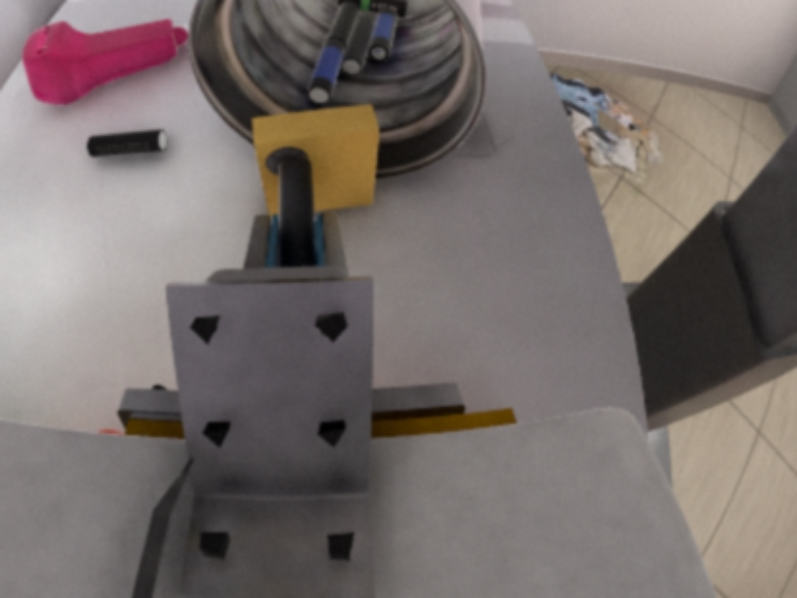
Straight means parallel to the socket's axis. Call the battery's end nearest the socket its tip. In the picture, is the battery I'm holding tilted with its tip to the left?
No
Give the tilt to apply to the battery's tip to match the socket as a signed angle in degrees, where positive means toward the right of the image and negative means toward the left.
-5°
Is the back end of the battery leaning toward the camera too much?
No
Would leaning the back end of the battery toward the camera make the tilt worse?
No
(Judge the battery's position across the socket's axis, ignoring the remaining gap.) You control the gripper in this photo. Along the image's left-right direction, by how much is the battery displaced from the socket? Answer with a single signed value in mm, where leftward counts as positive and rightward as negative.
-3.5 mm
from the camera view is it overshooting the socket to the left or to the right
to the right
